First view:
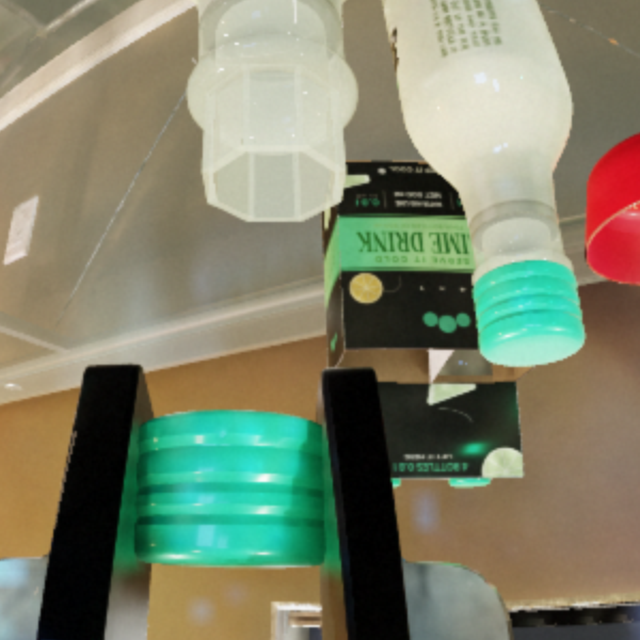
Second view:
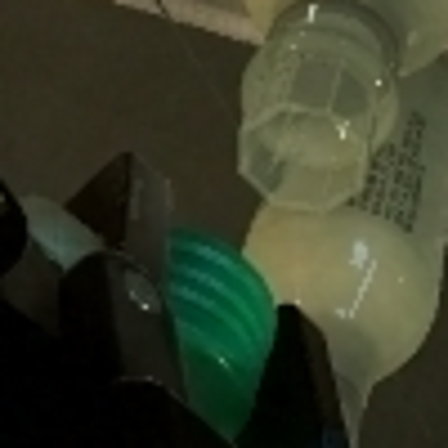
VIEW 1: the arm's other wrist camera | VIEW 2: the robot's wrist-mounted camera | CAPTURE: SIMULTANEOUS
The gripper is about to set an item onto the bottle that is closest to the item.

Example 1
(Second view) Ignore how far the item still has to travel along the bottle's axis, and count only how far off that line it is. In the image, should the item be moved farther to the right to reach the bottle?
Yes
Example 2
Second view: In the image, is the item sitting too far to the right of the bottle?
No
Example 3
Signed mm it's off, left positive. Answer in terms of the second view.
9.5 mm
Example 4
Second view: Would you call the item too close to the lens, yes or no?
No
